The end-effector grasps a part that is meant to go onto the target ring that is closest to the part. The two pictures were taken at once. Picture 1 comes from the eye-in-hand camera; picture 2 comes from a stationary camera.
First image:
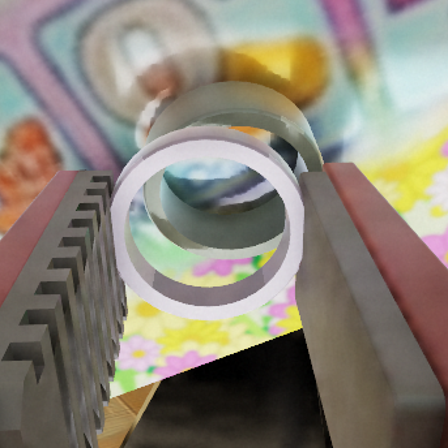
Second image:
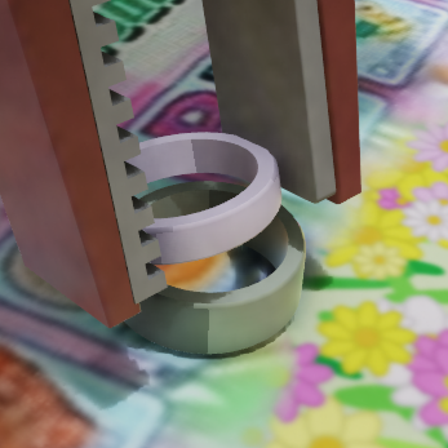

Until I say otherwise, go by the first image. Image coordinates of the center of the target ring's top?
[235, 192]
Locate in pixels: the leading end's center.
[207, 219]
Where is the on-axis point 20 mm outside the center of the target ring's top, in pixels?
[253, 300]
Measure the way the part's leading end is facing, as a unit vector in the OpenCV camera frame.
[-0.02, -0.43, 0.90]
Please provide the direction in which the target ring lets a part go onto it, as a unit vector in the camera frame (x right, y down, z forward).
[-0.08, -0.63, 0.77]
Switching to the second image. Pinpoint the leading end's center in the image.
[182, 211]
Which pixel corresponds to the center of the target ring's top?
[209, 238]
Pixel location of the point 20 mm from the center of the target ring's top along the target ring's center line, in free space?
[216, 104]
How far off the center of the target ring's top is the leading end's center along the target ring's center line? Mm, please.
5.9 mm
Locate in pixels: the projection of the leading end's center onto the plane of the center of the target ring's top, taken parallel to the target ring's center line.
[181, 248]
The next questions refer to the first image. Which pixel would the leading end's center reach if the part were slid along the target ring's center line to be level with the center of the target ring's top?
[204, 192]
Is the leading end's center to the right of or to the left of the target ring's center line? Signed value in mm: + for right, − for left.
-4.0
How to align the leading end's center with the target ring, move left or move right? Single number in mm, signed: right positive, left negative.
4.0
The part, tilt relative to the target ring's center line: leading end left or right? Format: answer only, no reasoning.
Right
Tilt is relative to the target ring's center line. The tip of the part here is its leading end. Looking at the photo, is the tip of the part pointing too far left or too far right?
It's pointing too far right.
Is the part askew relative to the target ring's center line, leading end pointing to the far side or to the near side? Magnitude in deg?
Far side, 14.0°
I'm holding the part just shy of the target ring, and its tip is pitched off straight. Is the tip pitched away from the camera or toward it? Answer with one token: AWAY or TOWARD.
AWAY
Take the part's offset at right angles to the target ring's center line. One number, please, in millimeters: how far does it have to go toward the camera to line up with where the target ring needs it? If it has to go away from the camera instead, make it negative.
-0.7 mm
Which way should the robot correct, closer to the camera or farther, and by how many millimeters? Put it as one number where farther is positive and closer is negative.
+0.7 mm
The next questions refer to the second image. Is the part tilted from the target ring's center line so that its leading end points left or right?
Right
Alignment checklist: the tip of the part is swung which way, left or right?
right
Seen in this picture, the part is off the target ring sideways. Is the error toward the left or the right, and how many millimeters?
Toward the left, 3.4 mm
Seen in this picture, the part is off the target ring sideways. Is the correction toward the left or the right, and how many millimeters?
Toward the right, 3.4 mm
